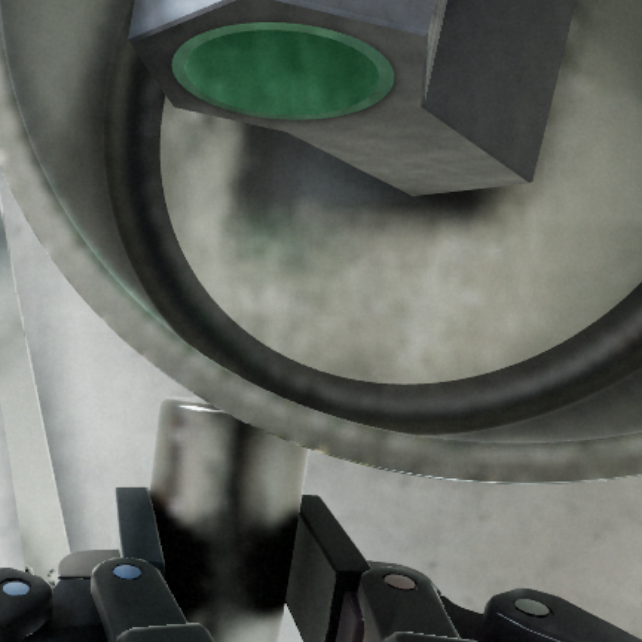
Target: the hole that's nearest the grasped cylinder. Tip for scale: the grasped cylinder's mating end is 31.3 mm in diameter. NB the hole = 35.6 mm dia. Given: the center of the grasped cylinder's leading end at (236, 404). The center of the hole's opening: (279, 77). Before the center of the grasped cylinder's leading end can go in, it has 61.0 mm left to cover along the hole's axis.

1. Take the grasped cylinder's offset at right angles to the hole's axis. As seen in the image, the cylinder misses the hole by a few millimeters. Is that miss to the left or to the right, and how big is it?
To the right, 4.1 mm
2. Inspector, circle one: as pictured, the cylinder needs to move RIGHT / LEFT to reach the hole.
Left
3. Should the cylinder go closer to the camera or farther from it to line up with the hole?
Closer
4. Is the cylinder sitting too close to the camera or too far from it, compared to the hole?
Too far
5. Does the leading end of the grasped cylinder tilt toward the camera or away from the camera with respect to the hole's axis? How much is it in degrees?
toward, 4 degrees
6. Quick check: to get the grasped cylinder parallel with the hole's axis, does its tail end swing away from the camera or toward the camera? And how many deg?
toward, 4 degrees
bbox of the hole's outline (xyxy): [184, 30, 379, 115]
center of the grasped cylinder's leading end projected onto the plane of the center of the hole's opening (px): (297, 95)
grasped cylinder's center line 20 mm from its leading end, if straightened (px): (217, 498)
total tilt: 5 degrees
